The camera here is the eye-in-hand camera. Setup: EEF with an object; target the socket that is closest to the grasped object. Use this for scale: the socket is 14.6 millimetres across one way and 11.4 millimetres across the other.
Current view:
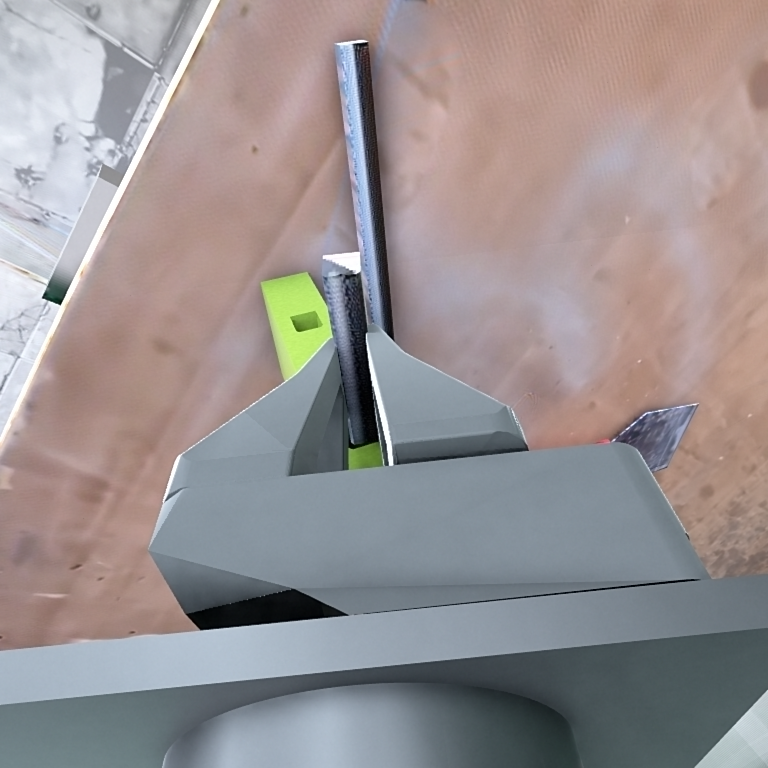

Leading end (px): (365, 430)
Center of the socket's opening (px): (359, 430)
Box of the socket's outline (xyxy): [336, 411, 384, 450]
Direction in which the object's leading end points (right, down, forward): [0.08, 0.78, 0.62]
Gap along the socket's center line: 1.2 mm
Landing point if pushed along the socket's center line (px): (366, 432)
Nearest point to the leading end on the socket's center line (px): (359, 427)
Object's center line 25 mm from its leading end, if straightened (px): (357, 364)
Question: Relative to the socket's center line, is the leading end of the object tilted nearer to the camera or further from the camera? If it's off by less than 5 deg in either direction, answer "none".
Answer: none
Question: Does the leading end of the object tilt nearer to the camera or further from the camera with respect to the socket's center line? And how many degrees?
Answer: Further, 1 deg
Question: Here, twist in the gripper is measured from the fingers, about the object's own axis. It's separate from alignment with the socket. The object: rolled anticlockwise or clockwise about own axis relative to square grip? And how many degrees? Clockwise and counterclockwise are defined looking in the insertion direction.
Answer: 0 deg
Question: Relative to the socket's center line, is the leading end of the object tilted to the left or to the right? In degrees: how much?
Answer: Right, 1 deg
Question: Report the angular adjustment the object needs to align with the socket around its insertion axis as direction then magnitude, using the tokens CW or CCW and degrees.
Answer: CCW 16
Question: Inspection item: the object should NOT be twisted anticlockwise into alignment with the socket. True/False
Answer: False
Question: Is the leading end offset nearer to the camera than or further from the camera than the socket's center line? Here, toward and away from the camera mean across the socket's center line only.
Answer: Nearer
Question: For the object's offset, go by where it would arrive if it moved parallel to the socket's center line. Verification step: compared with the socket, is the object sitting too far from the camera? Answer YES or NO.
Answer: NO
